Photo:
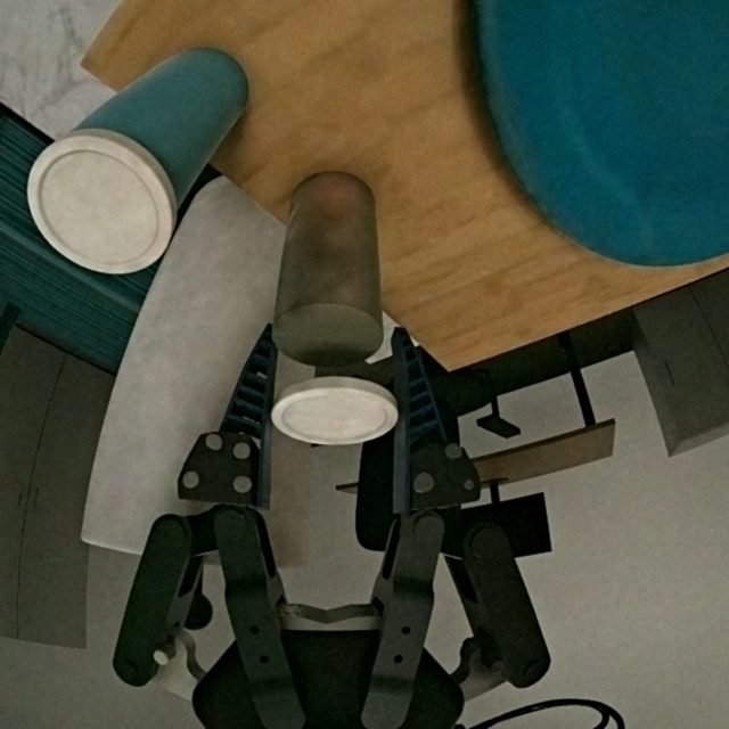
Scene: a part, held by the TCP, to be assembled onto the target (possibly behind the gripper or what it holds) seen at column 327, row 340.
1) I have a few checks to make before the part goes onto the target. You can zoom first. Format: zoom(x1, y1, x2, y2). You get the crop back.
zoom(210, 230, 450, 470)
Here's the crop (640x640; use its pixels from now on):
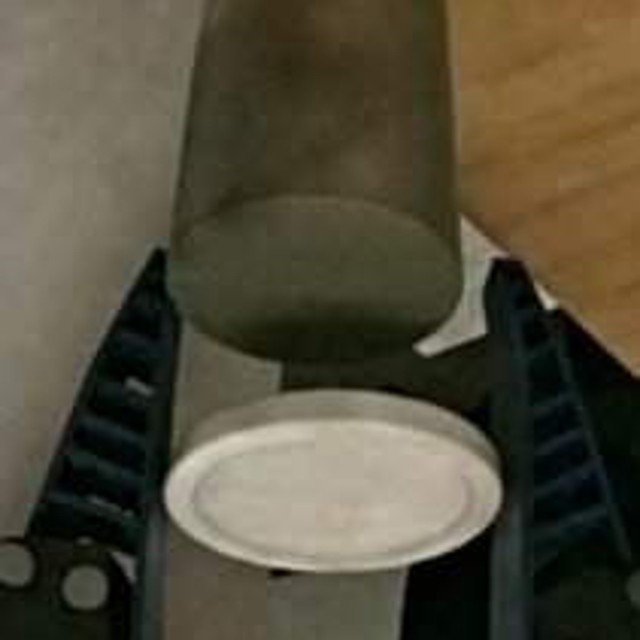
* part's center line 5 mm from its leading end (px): (333, 510)
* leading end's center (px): (333, 474)
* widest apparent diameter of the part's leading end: 329 px
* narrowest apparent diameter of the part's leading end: 154 px
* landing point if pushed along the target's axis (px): (334, 335)

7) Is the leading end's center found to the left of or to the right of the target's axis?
right

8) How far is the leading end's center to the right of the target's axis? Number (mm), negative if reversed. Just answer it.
2.8
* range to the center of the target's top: 12.9 cm
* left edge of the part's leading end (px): (169, 471)
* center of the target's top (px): (314, 293)

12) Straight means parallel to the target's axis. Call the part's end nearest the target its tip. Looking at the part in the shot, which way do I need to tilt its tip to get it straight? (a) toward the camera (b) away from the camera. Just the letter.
a

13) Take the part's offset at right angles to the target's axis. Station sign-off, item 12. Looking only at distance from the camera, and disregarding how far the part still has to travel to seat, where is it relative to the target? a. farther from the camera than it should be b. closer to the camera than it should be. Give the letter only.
a

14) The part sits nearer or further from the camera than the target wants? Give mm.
Further, 10.3 mm.
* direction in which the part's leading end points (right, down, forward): [-0.03, -0.83, 0.56]
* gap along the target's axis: 20.8 mm
